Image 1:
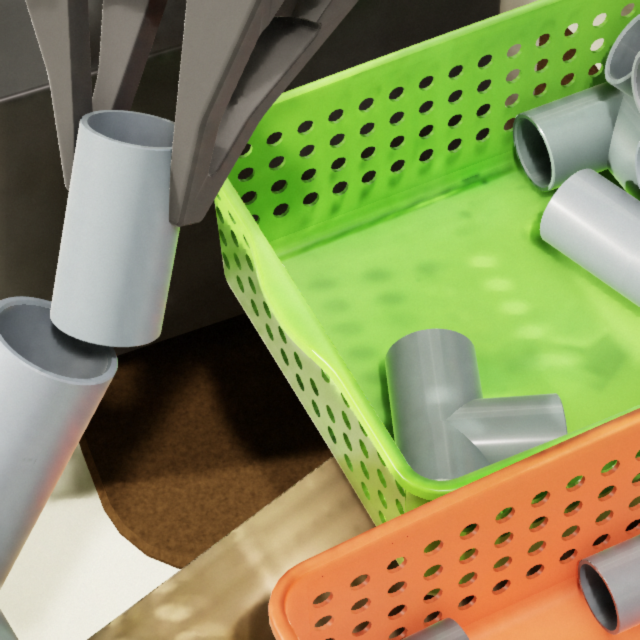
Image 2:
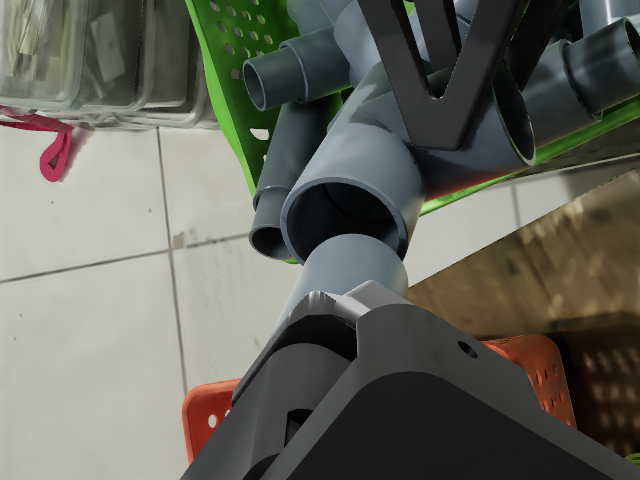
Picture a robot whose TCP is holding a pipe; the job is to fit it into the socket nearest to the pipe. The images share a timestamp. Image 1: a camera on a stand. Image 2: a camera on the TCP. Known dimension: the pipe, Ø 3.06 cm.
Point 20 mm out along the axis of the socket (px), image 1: [83, 280]
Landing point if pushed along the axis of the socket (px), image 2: [360, 269]
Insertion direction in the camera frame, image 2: [0.28, -0.54, 0.79]
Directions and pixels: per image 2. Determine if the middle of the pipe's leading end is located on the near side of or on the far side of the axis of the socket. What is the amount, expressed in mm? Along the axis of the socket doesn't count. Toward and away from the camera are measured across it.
9 mm to the far side
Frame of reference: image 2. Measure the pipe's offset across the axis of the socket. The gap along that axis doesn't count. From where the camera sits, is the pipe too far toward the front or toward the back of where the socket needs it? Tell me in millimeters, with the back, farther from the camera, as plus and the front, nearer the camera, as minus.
+9 mm
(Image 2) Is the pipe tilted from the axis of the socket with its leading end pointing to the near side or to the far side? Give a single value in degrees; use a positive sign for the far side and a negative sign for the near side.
17
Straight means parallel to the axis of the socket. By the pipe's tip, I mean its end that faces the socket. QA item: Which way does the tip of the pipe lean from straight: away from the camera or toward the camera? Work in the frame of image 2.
The tip leans 17° away from the camera.
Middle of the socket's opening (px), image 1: [54, 338]
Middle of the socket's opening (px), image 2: [342, 233]
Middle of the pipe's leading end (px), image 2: [354, 284]
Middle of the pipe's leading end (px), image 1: [105, 323]
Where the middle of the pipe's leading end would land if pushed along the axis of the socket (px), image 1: [95, 343]
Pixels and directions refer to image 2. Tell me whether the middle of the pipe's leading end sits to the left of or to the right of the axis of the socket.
Right
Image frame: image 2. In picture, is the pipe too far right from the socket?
Yes
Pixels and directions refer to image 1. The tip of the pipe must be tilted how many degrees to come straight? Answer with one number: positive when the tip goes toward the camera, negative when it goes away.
-5°
